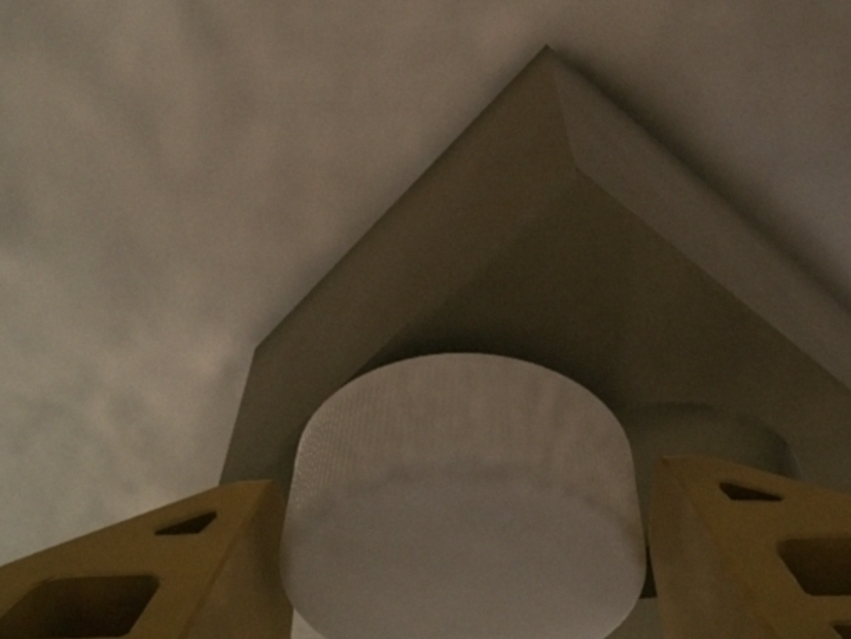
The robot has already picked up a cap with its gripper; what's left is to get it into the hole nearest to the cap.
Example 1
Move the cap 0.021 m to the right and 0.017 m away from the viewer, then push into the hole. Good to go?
Yes. It's already straight, so go ahead.
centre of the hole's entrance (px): x=652, y=510
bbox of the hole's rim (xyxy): [502, 402, 803, 598]
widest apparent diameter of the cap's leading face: 335 px
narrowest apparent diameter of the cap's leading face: 221 px
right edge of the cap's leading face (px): x=631, y=460
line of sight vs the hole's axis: 52 deg
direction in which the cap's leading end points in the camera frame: [0.00, -0.60, 0.80]
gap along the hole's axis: 0.006 m
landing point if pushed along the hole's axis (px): x=463, y=435
